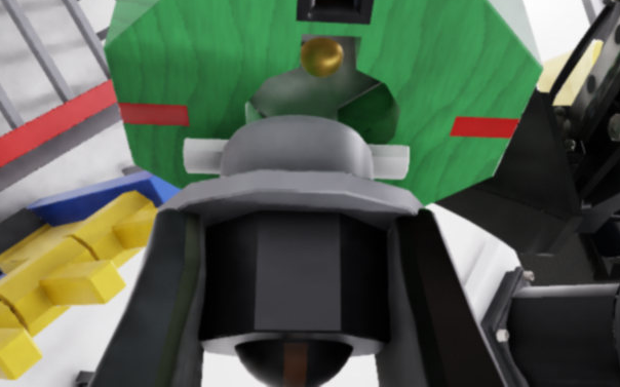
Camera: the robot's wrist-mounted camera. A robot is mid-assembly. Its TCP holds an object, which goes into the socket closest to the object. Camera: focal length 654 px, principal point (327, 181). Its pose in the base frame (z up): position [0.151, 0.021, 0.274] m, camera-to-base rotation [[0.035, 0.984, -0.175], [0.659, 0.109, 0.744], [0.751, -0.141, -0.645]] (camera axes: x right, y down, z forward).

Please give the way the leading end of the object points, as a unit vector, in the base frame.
[-0.98, 0.18, -0.12]
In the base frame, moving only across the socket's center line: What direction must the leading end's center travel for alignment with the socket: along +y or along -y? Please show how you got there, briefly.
Move right ≈ 4.2 mm, along [0.03, 0.68, 0.73]
Move to the far side ≈ -0.1 mm, along [0.44, 0.65, -0.62]
y: 4.2 × 0.68 + -0.1 × 0.65 = 2.8 mm
=> +y
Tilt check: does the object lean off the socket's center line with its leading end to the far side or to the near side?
Near side
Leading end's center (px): (297, 145)
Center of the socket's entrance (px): (323, 120)
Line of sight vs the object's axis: 64°
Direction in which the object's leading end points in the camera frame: [0.00, -0.92, 0.38]
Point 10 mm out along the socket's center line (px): (323, 168)
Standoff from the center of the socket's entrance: 5.3 mm
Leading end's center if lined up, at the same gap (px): (323, 144)
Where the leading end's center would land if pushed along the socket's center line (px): (297, 120)
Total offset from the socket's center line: 4.2 mm
